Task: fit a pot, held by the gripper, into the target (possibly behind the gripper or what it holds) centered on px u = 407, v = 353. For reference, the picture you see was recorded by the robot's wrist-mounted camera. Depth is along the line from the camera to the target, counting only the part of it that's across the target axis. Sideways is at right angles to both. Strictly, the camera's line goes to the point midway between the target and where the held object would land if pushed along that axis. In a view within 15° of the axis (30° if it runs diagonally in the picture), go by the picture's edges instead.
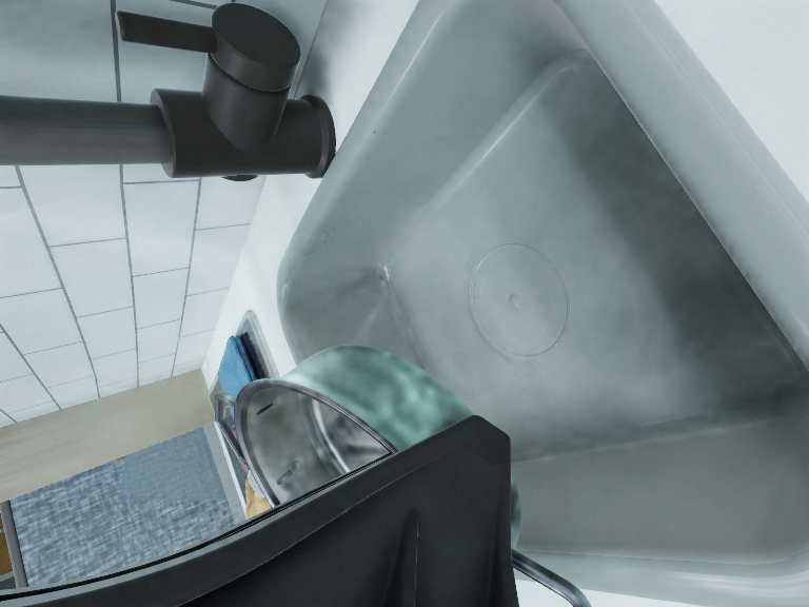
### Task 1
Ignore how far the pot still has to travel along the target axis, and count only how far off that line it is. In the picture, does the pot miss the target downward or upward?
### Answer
It misses downward in the picture.
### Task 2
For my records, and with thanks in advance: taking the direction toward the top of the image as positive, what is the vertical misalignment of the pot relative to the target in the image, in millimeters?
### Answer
-32 mm
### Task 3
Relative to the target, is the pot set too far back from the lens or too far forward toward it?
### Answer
Too far forward toward the lens, 5 mm.
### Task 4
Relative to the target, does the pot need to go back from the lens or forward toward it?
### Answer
Back from the lens, 5 mm.
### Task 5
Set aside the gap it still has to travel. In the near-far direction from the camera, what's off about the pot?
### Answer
It's too near the camera.
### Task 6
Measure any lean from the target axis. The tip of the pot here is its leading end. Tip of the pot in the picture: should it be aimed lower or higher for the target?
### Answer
lower
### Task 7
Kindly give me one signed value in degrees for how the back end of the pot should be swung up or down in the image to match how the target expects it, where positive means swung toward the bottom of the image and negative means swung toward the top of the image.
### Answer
-16°
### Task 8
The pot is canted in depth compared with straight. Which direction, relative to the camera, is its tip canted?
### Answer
Away from the camera
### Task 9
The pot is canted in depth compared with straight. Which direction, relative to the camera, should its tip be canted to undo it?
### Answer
Toward the camera
